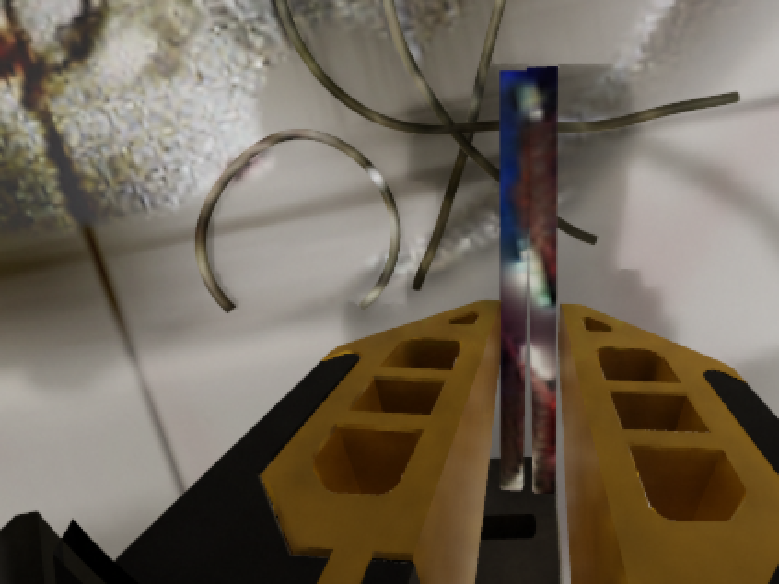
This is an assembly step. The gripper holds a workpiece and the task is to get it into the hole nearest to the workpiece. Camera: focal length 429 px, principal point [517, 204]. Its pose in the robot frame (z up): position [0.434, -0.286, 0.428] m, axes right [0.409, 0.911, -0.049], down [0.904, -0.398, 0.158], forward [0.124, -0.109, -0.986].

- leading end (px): [528, 488]
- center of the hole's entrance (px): [500, 526]
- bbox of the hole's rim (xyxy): [465, 514, 535, 539]
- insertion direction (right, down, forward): [0.08, 0.98, 0.15]
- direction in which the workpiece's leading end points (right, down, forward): [0.01, 0.96, 0.29]
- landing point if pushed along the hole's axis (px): [531, 525]

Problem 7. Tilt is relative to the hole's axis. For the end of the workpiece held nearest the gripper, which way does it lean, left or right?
right

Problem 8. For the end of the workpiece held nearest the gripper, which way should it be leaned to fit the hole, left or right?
left

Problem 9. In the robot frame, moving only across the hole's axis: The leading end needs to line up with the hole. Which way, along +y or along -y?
-y

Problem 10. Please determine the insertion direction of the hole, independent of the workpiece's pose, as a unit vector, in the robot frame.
[0.94, -0.34, 0.00]

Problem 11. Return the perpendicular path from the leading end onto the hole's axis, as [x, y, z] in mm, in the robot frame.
[-2.7, -7.7, 0.2]

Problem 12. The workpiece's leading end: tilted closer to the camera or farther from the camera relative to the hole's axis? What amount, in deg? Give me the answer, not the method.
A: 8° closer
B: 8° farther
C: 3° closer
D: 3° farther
B

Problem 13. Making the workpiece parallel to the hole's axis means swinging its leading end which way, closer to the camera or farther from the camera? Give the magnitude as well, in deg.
8° closer

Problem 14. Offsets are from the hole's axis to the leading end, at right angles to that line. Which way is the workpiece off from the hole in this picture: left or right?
right
